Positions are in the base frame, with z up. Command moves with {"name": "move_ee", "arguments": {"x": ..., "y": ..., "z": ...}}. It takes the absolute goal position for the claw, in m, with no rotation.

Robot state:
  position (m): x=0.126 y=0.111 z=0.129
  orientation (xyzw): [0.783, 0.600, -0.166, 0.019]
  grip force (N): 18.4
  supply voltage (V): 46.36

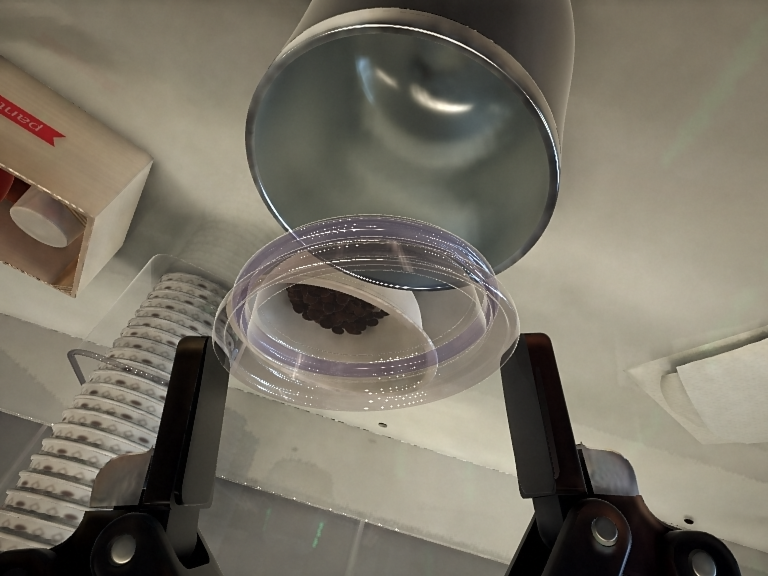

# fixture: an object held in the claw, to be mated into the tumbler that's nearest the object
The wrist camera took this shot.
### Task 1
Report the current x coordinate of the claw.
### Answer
0.126

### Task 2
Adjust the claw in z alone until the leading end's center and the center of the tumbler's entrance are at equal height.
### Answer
{"name": "move_ee", "arguments": {"x": 0.126, "y": 0.111, "z": 0.114}}

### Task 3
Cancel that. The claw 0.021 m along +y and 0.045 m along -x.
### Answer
{"name": "move_ee", "arguments": {"x": 0.081, "y": 0.132, "z": 0.129}}
